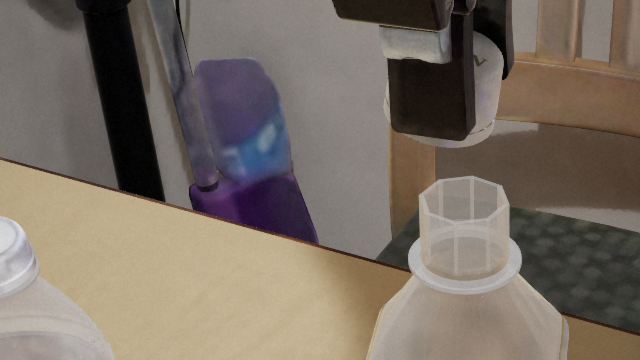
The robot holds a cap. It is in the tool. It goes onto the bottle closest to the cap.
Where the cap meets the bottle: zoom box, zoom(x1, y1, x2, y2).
zoom(290, 40, 530, 280)
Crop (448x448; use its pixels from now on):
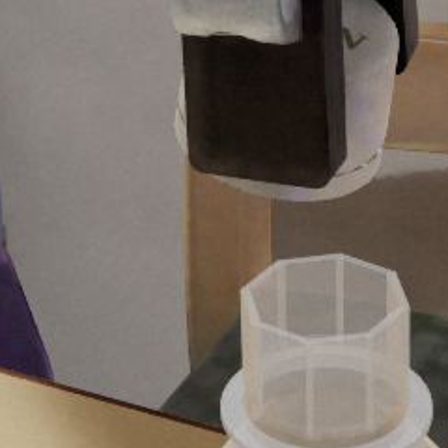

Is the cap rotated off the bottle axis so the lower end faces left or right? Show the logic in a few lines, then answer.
Lower end at (277, 140)
10 mm back along its center line: (288, 83)
If it were straight, that would be at (275, 80)
The difference has a component of 12.9 px right
At about 6.86 px/mm, that's 12.9 / 6.86 = 1.9 mm
Its top leans asin(1.9 / 10) = 11° that way, so its lower end points left
So: Left

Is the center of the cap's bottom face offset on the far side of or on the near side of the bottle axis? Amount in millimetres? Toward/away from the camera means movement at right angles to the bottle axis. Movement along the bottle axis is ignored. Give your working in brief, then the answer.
Lower end at (277, 140), bottle at (324, 298)
Gap along the axis ≈ 26.4 mm
Pushed straight on, it lands at (280, 290)
Its miss has a component of 8.2 px to the far side
Scale that way ≈ 3.56 px/mm
Offset = 8.2 / 3.56 = 2.3 mm
So: Far side, 2.3 mm

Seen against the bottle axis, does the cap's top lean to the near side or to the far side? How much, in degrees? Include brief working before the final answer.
If it were straight, the cap would be seen about 60° from end-on
It's seen about 57° from end-on
Its top leans 60 - 57 = 3° to the near side, so its lower end points to the far side
So: Near side, 3 deg
